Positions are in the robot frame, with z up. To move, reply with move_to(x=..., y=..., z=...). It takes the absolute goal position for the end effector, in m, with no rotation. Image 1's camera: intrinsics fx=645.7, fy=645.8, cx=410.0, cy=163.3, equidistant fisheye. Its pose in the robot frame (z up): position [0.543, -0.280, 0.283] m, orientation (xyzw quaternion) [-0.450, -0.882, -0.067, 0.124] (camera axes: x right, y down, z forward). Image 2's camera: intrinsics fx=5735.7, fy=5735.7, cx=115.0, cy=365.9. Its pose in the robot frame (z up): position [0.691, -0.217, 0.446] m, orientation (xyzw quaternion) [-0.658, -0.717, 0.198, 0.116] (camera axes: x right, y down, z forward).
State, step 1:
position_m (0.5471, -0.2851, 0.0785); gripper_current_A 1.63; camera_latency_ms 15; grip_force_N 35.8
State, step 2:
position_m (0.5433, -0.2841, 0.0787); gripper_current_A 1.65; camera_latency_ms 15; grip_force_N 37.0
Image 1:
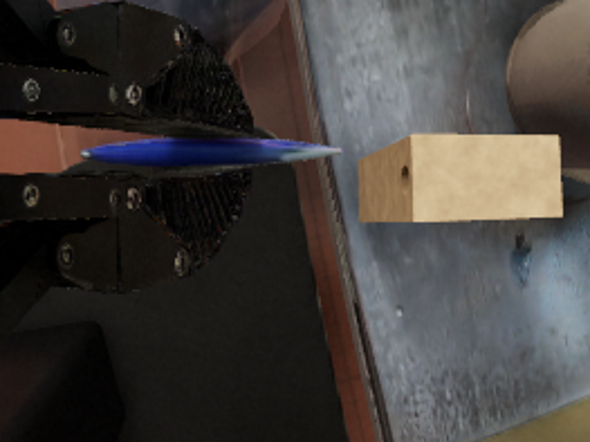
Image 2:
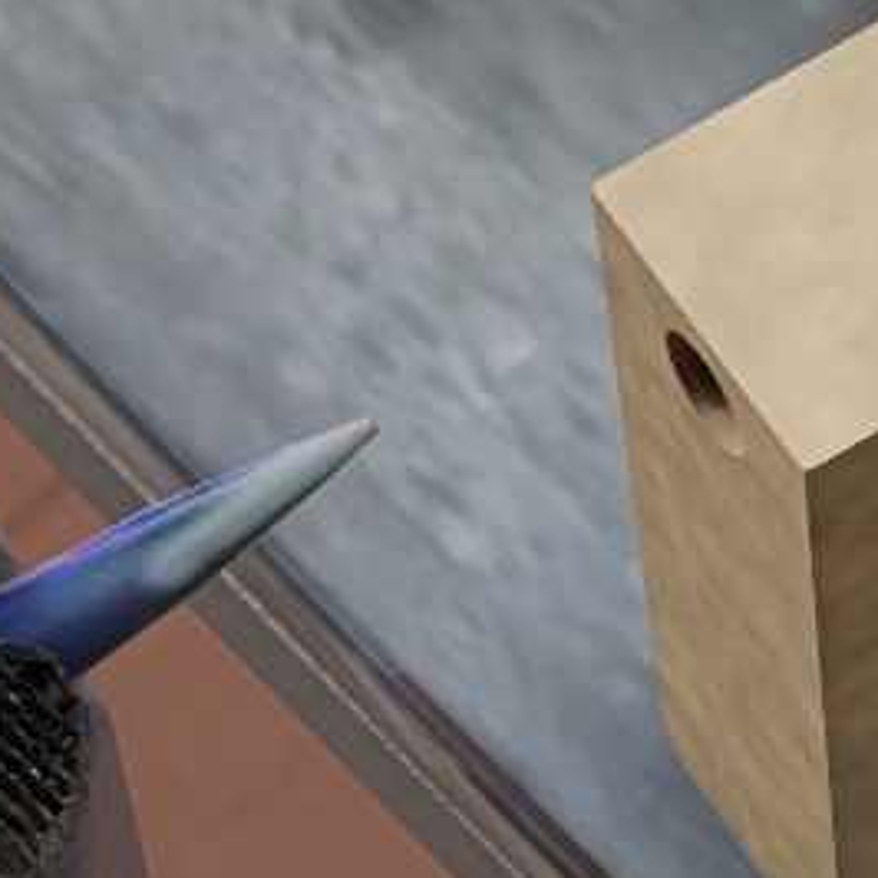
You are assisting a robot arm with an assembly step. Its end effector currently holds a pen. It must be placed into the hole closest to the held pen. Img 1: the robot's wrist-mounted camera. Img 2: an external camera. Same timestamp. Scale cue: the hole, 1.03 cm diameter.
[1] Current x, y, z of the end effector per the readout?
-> (0.5433, -0.2841, 0.0787)

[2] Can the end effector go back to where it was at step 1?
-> move_to(x=0.5471, y=-0.2851, z=0.0785)

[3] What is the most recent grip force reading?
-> 37.0 N
